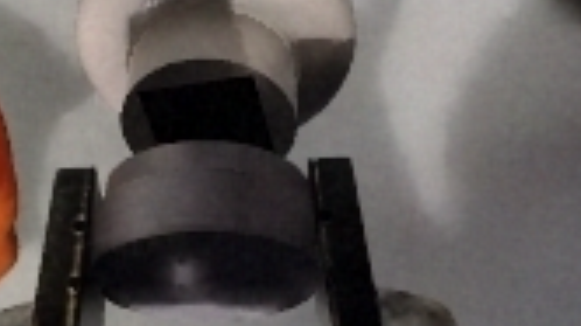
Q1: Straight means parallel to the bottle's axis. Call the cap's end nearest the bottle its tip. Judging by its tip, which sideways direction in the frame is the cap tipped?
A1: Left
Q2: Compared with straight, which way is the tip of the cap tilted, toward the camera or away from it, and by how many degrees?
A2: Toward the camera, 14°
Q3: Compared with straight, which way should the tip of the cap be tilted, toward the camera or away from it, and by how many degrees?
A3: Away from the camera, 14°
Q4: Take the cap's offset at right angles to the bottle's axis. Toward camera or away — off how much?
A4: 8.7 mm away from the camera.
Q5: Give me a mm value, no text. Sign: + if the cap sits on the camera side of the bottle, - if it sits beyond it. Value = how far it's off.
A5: -8.7
